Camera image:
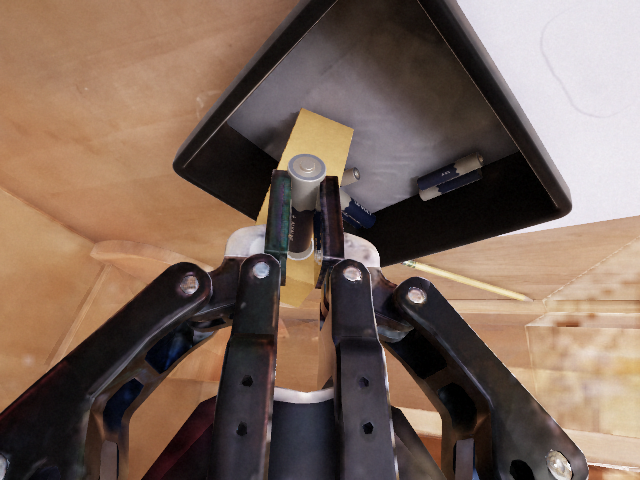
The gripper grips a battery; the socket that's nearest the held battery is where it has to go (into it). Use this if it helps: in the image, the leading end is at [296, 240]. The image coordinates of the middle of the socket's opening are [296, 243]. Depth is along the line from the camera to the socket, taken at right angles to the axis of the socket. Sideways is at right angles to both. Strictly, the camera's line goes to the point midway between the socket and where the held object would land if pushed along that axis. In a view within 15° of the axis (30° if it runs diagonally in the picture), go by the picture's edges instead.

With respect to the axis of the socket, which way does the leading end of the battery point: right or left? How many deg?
right, 10 deg
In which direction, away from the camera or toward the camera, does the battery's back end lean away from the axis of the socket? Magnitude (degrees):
away, 1 deg
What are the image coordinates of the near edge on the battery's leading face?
[290, 252]
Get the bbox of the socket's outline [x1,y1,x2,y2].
[279, 228, 312, 258]
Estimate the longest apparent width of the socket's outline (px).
34 px
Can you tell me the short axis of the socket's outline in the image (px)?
29 px
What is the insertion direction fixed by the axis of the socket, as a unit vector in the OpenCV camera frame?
[-0.29, 0.46, 0.84]
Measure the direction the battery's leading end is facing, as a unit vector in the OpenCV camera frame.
[-0.14, 0.54, 0.83]
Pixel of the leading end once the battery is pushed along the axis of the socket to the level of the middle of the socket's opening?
[295, 243]
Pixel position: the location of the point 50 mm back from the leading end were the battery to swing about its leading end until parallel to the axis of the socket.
[328, 176]
